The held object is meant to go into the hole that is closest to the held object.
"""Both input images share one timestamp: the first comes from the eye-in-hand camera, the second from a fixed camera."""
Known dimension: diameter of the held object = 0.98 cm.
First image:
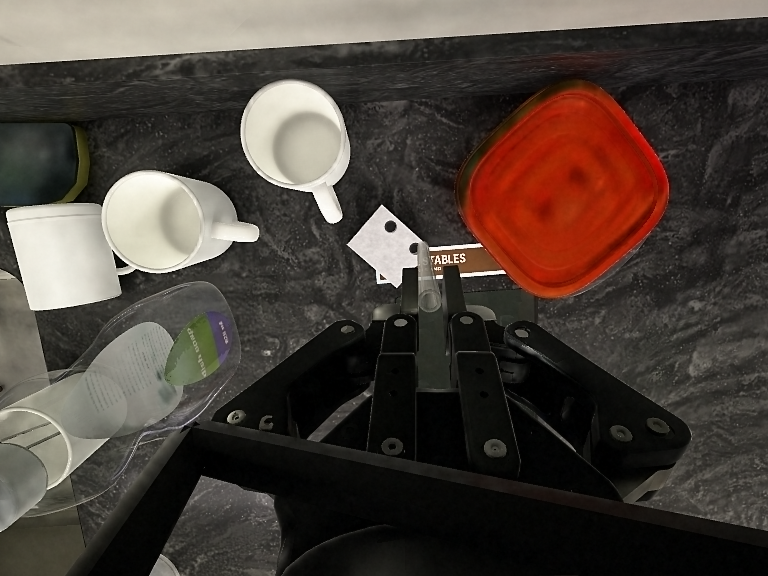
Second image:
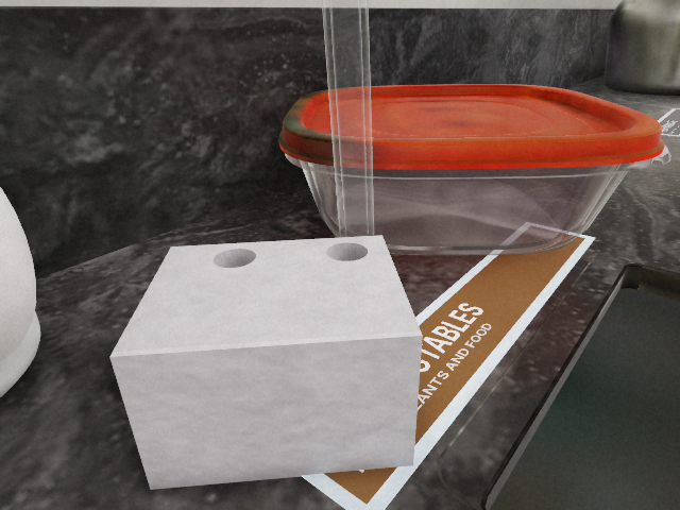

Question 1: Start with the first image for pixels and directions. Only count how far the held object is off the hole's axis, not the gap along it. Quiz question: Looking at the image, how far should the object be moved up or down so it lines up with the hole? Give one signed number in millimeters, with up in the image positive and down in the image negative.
-2.1 mm
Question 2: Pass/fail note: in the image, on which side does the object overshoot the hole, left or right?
Right
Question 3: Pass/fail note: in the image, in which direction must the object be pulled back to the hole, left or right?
Left
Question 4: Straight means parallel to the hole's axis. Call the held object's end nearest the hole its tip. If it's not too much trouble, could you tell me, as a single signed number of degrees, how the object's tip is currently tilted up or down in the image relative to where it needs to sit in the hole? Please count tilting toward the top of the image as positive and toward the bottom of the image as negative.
+1.9°
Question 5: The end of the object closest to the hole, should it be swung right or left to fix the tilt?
It should be swung left.
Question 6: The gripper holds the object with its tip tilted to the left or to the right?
The tip is tilted to the right.
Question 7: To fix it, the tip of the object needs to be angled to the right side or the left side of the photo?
It needs to be angled to the left side.
